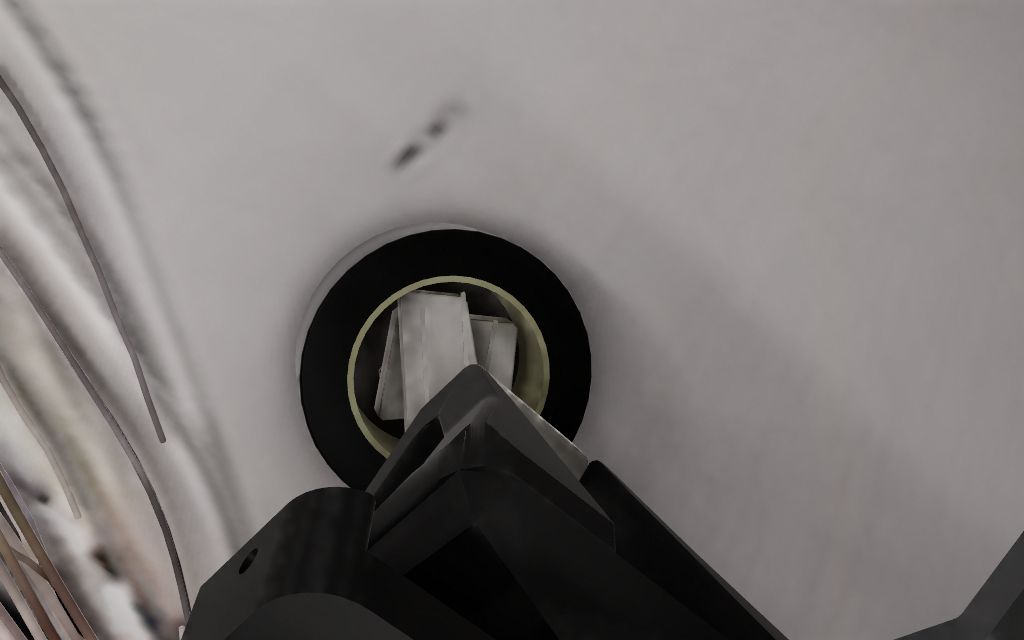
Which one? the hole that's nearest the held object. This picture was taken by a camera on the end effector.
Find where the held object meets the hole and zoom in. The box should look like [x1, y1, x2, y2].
[260, 180, 720, 640]
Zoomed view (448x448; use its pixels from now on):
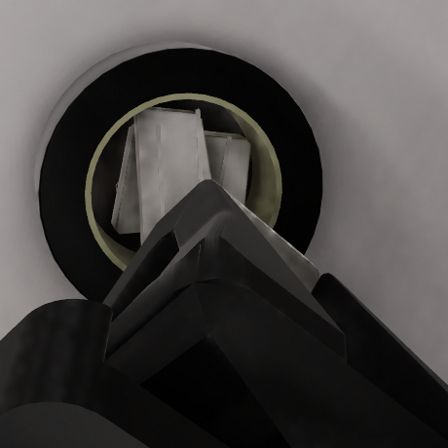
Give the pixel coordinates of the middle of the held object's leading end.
(232, 265)
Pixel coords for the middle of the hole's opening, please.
(185, 192)
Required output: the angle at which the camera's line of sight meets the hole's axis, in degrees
15 degrees
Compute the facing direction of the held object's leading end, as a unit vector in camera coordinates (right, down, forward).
[-0.26, -0.19, 0.95]
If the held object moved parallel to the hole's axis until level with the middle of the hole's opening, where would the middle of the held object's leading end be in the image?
(214, 243)
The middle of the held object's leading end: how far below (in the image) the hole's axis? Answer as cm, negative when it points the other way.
1.1
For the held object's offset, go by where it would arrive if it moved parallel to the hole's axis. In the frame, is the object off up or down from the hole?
down
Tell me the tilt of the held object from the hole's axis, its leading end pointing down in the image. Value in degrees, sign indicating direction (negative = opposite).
-3
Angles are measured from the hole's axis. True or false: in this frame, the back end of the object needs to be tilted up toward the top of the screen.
True
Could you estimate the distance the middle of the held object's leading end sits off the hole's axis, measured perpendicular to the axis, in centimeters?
1.2 cm
